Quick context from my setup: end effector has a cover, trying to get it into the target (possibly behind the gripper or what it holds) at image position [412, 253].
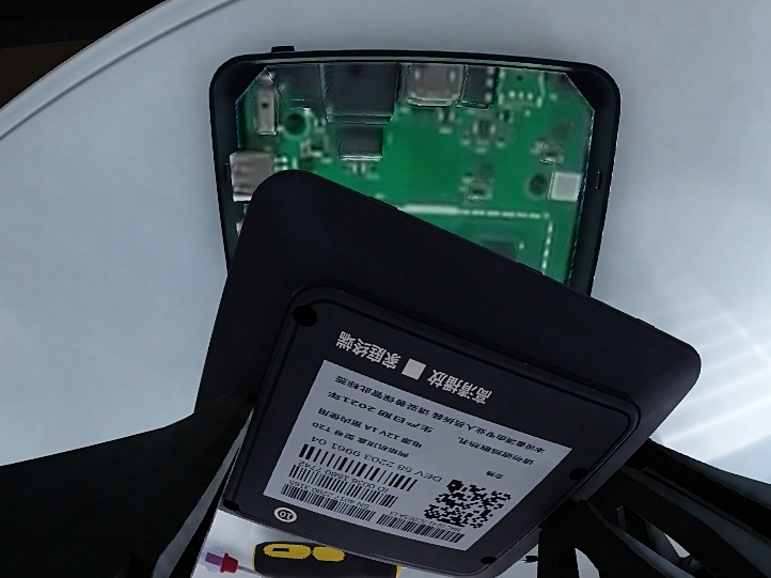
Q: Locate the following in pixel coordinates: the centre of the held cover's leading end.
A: (414, 441)
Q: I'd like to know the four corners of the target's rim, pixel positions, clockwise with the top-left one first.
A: (210, 63), (620, 72), (562, 398), (252, 394)
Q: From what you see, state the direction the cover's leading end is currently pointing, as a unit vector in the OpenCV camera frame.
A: [0.04, -0.45, 0.89]
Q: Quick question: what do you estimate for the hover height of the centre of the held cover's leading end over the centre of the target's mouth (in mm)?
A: 39.2 mm
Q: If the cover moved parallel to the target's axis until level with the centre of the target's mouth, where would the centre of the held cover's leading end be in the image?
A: (413, 350)
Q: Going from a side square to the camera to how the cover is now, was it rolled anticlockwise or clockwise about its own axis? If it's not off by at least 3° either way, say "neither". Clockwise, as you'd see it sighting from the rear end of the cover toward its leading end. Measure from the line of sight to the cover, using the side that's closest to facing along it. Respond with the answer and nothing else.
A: clockwise
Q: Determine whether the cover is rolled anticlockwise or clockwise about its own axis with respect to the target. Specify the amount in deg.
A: clockwise, 23°
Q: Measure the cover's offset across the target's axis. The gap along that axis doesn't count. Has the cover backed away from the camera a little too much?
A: Yes
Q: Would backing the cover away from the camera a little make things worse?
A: Yes
